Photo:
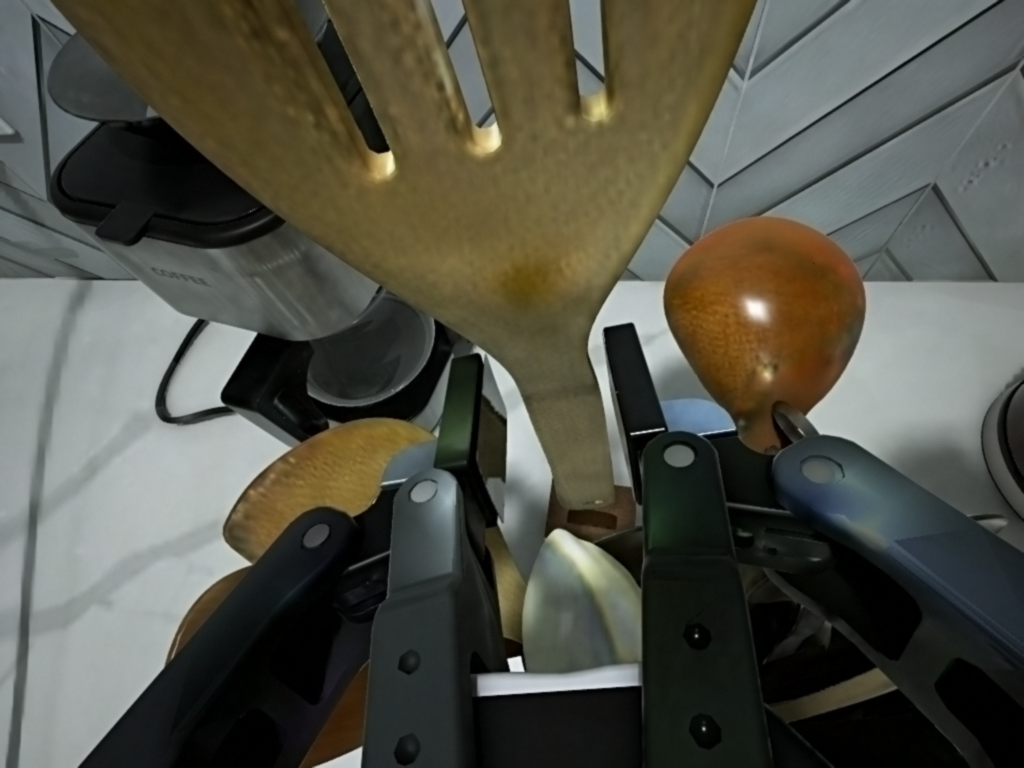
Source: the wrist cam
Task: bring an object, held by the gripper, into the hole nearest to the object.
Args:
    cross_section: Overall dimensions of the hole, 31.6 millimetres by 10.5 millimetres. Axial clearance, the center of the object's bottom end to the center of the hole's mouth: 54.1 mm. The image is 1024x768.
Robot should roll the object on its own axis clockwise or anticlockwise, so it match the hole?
clockwise
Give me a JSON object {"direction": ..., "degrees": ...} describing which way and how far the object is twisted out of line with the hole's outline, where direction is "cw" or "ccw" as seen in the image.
{"direction": "ccw", "degrees": 14}
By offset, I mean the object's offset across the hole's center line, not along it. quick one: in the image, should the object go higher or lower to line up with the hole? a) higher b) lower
a
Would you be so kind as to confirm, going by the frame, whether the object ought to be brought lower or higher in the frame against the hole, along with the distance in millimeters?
Higher, 5.3 mm
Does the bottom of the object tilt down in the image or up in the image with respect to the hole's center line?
Up
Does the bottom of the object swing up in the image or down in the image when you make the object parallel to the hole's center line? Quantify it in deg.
Down, 5°
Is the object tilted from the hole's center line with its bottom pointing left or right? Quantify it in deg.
Right, 5°
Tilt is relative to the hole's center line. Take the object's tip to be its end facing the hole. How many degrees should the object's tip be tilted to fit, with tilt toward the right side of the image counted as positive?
-5°
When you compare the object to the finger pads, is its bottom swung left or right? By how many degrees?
Left, 1°
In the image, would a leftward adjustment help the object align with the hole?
No
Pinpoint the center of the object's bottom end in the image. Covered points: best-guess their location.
(590,503)
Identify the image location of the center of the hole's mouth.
(592,518)
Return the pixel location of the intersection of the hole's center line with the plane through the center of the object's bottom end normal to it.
(594,493)
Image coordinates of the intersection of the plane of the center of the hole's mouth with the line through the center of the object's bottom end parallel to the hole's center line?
(588,526)
